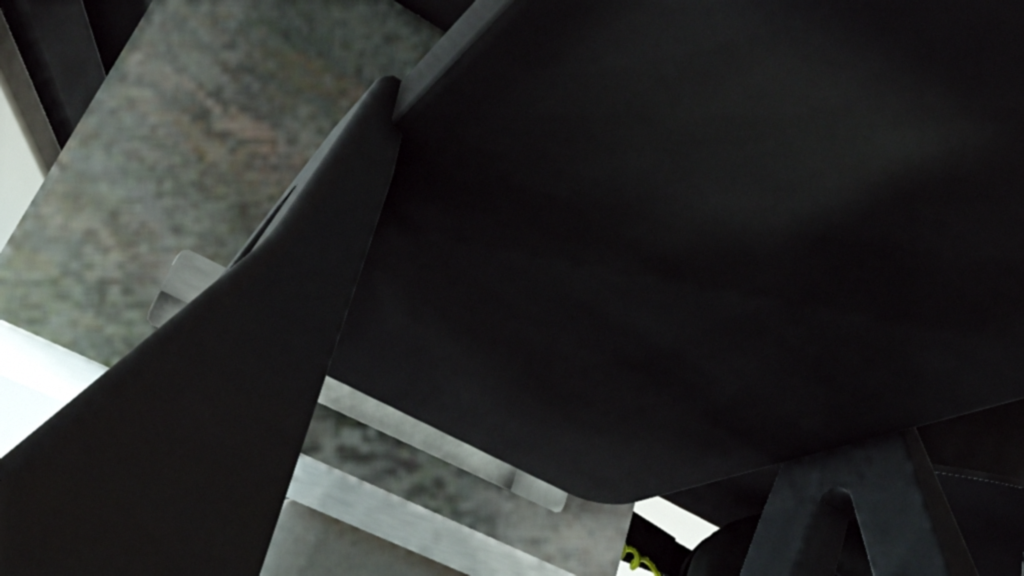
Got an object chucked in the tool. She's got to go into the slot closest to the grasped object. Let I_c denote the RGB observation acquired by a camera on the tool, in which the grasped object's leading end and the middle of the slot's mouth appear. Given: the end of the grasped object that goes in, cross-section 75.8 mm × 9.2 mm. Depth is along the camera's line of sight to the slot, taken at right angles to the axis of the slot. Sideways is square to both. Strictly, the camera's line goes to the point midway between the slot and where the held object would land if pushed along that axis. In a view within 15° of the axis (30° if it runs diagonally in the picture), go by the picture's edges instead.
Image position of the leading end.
[427, 399]

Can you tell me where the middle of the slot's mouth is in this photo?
[381, 387]

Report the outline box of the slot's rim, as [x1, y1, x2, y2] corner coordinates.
[143, 246, 582, 515]

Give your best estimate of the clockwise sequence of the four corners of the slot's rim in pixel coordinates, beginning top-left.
[181, 246], [582, 443], [561, 515], [143, 320]

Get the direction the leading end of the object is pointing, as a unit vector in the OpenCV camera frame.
[-0.52, 0.33, 0.79]

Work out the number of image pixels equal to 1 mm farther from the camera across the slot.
5.3

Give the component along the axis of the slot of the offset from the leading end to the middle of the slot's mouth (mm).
13

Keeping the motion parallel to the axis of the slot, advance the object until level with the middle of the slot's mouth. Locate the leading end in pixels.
[398, 412]

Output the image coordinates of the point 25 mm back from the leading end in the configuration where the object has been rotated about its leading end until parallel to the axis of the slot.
[495, 367]

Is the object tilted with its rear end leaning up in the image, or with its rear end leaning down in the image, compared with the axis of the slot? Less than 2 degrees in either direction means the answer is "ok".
ok

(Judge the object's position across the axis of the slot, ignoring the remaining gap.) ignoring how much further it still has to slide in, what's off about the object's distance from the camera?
it's too far

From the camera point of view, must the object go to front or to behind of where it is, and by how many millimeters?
To front, 1 mm

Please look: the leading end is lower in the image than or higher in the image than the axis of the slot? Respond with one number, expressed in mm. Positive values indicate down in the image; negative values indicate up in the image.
5

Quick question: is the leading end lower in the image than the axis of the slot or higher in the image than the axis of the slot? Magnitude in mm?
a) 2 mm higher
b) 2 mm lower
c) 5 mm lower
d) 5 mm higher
c

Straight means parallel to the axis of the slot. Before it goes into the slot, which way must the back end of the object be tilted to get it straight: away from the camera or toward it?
The back end must be tilted 6° toward the camera.

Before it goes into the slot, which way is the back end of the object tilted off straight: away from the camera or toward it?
The back end is tilted 6° away from the camera.

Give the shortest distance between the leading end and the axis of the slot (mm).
5
